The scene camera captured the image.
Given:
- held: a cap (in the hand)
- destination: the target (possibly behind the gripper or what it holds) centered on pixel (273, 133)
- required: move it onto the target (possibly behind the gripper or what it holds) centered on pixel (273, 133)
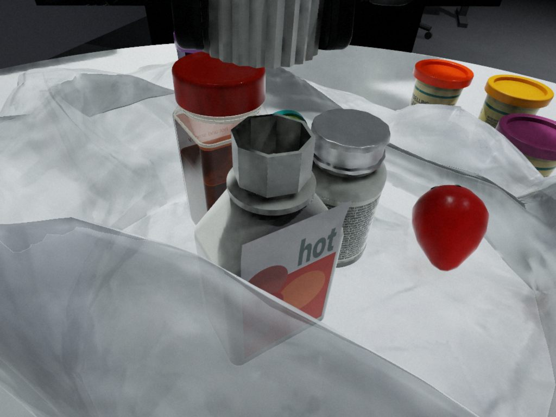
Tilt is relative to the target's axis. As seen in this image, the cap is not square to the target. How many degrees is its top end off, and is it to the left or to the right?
2 degrees, to the right
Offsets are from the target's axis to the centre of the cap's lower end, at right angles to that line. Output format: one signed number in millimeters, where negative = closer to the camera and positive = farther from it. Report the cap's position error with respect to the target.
2.2
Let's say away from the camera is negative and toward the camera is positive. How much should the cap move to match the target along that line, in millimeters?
+2.2 mm
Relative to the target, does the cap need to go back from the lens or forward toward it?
Forward toward the lens, 2.2 mm.
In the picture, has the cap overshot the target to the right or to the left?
It has overshot to the left.
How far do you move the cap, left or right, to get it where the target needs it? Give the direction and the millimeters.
4.8 mm right
